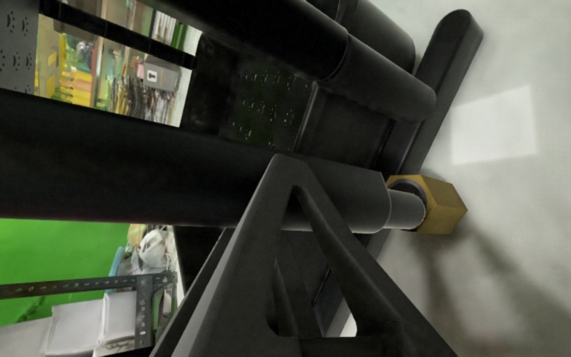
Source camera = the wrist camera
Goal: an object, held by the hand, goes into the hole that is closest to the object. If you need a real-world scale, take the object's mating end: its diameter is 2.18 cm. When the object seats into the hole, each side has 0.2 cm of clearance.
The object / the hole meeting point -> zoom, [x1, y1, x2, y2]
[290, 110, 490, 310]
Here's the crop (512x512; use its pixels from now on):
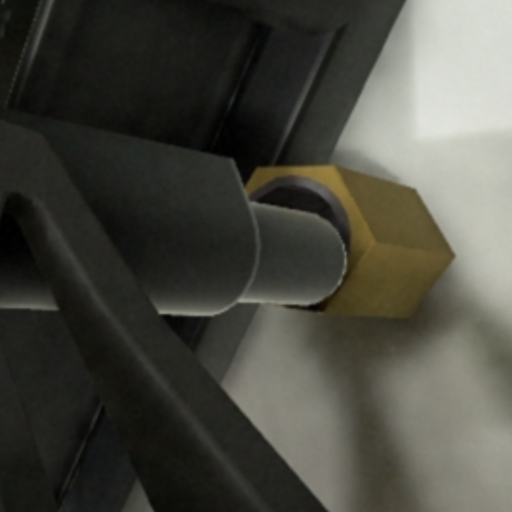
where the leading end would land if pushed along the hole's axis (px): [322, 260]
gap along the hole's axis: 8.8 mm
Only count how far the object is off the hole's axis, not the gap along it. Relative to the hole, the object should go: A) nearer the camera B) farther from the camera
B
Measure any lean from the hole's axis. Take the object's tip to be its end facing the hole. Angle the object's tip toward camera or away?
away
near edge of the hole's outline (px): [339, 242]
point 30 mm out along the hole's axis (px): [213, 223]
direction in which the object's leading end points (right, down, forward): [0.86, 0.14, 0.48]
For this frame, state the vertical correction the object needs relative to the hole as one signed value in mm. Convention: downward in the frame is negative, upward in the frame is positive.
+4.9 mm
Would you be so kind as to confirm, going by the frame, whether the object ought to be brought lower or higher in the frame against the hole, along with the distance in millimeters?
Higher, 4.9 mm
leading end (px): [302, 258]
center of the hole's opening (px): [287, 235]
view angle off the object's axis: 34°
